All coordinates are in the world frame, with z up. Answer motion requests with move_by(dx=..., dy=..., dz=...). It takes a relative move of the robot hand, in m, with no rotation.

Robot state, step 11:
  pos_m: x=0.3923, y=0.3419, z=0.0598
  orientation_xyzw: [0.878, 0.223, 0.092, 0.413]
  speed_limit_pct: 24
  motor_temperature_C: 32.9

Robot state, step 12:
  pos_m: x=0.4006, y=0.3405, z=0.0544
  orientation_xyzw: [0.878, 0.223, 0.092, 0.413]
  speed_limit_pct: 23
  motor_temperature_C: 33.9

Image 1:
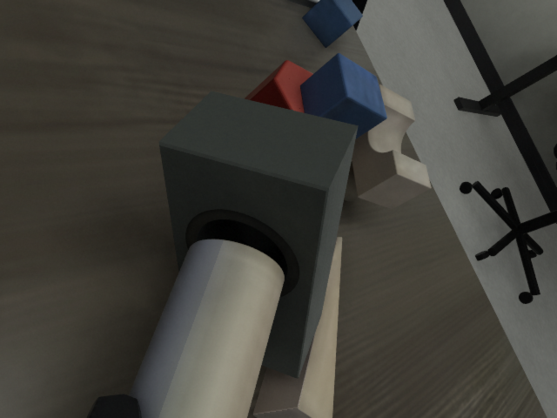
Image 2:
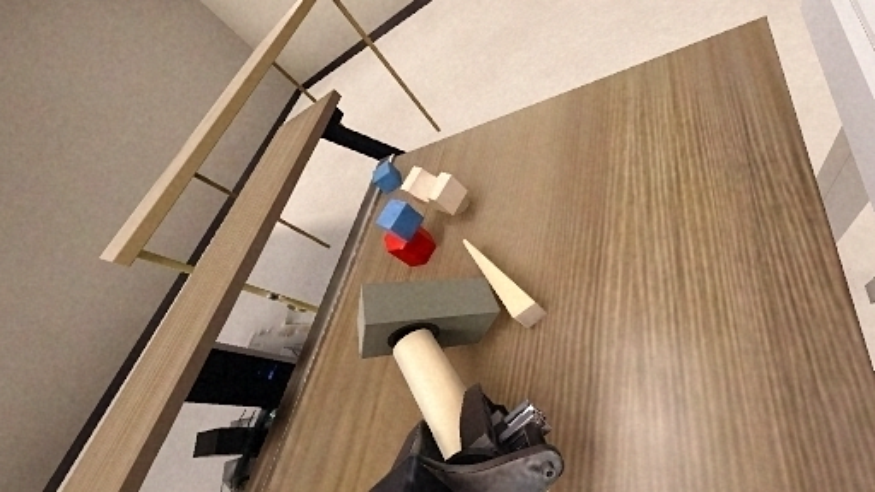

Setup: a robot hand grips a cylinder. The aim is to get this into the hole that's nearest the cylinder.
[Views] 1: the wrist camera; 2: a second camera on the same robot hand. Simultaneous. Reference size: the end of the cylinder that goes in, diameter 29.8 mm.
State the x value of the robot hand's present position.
0.4006 m
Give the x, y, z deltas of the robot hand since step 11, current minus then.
x=0.0083, y=-0.0014, z=-0.0054
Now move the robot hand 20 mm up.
move_by(dx=0.0000, dy=0.0000, dz=0.0200)
